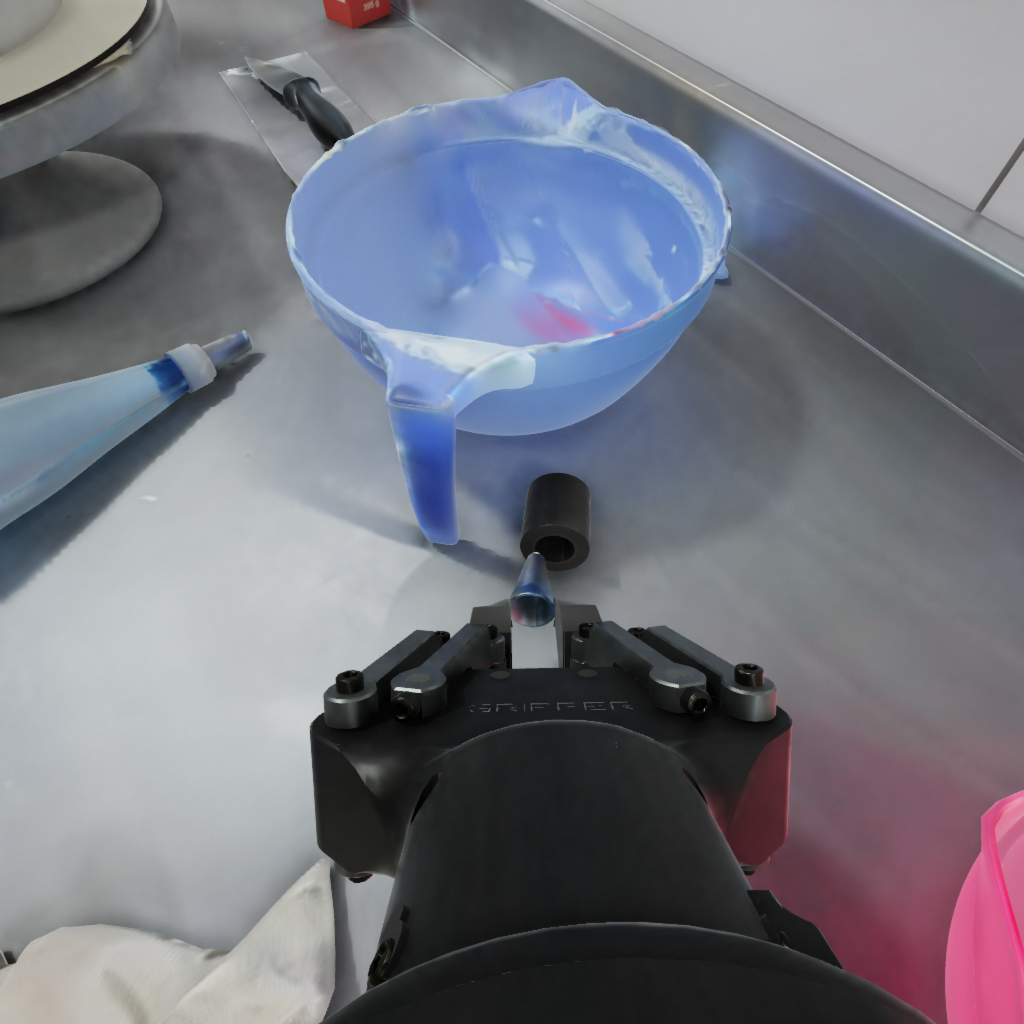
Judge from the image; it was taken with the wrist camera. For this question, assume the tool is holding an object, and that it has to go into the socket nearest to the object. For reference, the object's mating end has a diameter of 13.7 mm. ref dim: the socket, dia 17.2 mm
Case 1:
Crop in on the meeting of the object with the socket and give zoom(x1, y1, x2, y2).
zoom(440, 480, 620, 660)
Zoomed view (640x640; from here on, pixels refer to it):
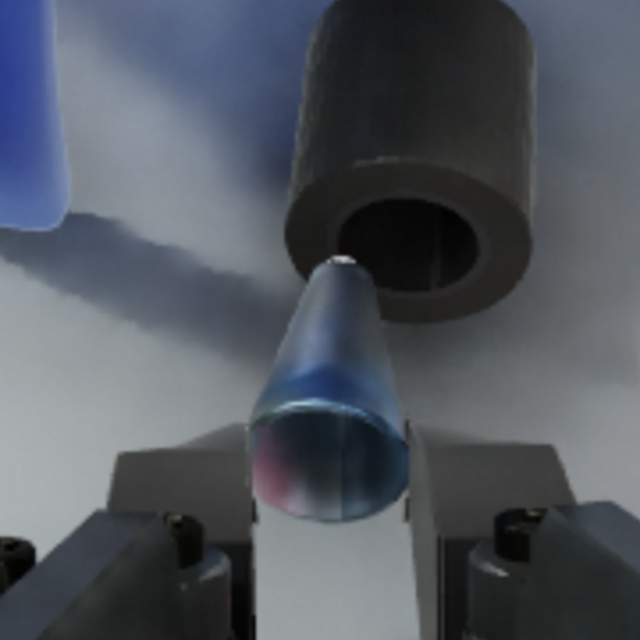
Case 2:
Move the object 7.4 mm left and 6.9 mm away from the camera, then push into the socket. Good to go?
No. That move goes the wrong way. Tilt the object's back end 8 degrees away from the camera, pivoting on its leading end. Move the object 7.4 mm right and 6.9 mm away from the camera. Then guide it straight in.
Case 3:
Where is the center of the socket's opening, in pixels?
(407, 246)
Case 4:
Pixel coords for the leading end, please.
(342, 269)
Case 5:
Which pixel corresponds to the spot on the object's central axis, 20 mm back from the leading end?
(330, 392)
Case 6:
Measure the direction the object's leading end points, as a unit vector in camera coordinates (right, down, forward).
[0.10, -0.61, 0.79]
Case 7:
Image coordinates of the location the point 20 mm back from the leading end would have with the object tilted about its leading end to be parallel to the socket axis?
(328, 408)
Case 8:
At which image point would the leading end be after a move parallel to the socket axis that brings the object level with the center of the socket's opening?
(349, 202)
